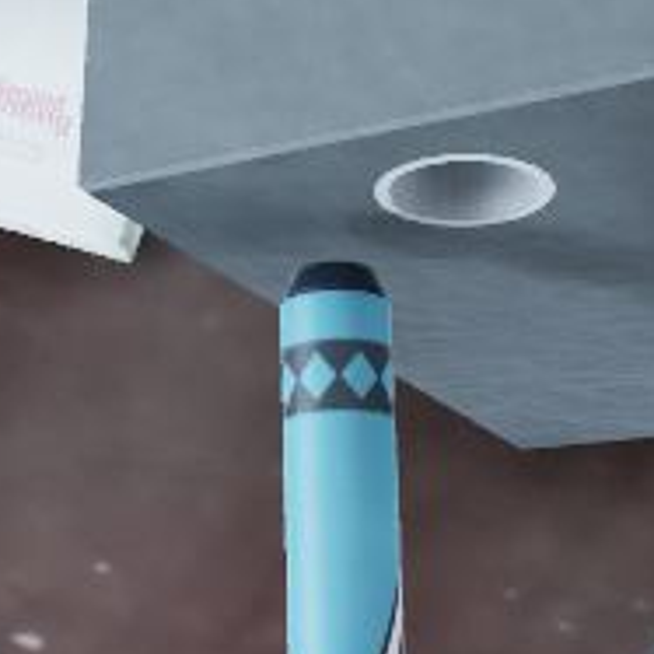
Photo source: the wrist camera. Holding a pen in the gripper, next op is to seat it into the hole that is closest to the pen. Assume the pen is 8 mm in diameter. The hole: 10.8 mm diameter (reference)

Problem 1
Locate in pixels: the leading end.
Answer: (334, 267)
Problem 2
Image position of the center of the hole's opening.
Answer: (464, 192)
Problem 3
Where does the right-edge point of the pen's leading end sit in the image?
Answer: (380, 265)
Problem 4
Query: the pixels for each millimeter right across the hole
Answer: 14.1
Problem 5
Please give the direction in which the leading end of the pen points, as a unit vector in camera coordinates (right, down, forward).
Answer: [-0.04, -0.98, 0.21]
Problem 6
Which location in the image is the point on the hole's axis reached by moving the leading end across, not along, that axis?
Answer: (465, 244)
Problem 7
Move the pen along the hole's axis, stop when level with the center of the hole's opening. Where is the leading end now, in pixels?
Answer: (334, 217)
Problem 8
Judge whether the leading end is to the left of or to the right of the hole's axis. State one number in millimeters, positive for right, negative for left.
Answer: -9.4
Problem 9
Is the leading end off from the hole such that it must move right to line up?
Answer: Yes
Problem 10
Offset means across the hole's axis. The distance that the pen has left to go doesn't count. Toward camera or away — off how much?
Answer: 4.6 mm away from the camera.
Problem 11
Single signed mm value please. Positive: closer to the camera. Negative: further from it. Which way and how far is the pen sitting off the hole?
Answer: -4.6
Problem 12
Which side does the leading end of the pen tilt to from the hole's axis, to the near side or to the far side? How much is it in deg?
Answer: 2° to the near side
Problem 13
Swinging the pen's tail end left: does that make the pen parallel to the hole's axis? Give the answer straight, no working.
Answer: Yes
